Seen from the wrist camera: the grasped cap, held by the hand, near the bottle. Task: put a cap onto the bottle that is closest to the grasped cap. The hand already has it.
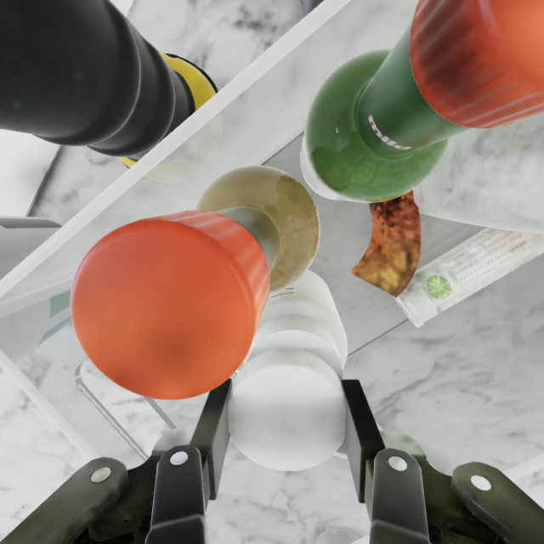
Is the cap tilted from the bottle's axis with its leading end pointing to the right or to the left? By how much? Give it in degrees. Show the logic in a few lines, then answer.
Leading end at (286, 399)
10 mm back along its center line: (286, 414)
If it were straight, that would be at (286, 414)
The difference has a component of 0.8 px to the right
At about 2.57 px/mm, that's 0.8 / 2.57 = 0.3 mm
Its tail end leans asin(0.3 / 10) = 2° that way, so its leading end points to the left
Final answer: 2° left
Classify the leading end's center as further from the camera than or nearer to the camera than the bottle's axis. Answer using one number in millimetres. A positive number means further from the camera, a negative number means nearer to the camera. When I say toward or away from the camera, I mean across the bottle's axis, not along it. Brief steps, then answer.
Leading end at (286, 399), bottle at (293, 375)
Gap along the axis ≈ 1.9 mm
Pushed straight on, it lands at (287, 396)
Its miss has a component of 21.6 px further from the camera
Scale that way ≈ 2.12 px/mm
Offset = 21.6 / 2.12 = 10.2 mm
Final answer: +10.2
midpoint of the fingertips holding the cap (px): (287, 397)
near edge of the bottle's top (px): (294, 329)
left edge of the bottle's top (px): (244, 372)
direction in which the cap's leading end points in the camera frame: [0.04, -0.22, 0.97]
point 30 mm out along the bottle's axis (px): (292, 424)
